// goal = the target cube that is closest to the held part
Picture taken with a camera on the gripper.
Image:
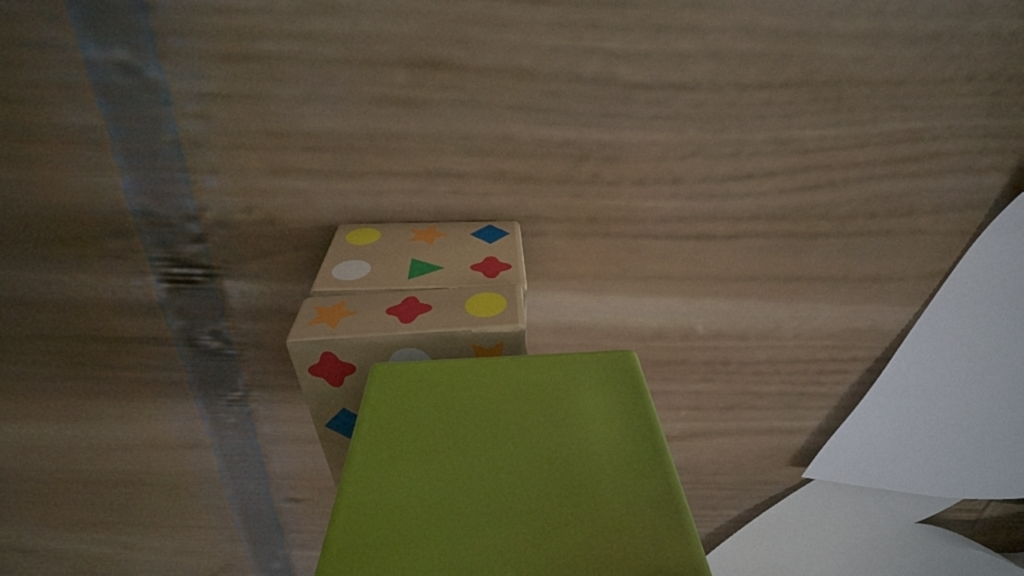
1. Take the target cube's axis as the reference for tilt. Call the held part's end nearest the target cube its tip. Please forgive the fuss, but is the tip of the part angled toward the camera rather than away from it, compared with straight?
No
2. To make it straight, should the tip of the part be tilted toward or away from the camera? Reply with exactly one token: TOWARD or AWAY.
TOWARD
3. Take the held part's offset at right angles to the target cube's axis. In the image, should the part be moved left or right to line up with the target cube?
Left
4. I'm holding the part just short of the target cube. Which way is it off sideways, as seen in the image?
Right.
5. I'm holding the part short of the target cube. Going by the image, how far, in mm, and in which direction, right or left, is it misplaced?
22 mm, right
